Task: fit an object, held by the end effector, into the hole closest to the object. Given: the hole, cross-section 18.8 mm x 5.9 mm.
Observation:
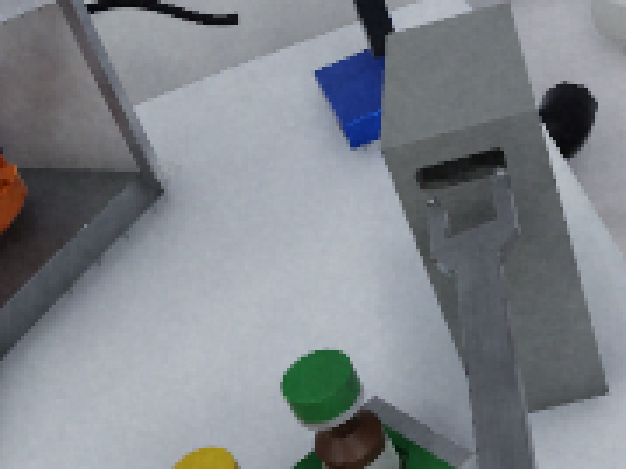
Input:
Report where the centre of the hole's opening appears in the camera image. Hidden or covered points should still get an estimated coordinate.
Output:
(461, 170)
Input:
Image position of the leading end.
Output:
(466, 185)
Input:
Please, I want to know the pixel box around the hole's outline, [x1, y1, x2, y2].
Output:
[415, 148, 506, 190]
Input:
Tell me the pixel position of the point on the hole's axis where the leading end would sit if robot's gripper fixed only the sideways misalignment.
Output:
(463, 195)
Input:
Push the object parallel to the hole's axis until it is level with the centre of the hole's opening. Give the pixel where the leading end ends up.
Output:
(463, 160)
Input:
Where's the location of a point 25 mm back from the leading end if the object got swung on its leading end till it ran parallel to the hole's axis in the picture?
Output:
(474, 262)
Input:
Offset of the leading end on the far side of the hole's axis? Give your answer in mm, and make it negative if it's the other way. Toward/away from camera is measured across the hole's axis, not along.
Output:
-2
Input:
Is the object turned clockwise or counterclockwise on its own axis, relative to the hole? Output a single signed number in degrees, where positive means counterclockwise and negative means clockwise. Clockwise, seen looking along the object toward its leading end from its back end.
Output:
9
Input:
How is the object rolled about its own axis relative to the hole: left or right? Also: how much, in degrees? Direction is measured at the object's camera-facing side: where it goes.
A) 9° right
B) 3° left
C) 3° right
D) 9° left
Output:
D
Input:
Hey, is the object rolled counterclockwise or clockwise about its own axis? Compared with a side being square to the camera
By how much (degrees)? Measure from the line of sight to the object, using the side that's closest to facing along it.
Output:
18° counterclockwise
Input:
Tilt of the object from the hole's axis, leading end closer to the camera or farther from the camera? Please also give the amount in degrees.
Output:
5° closer
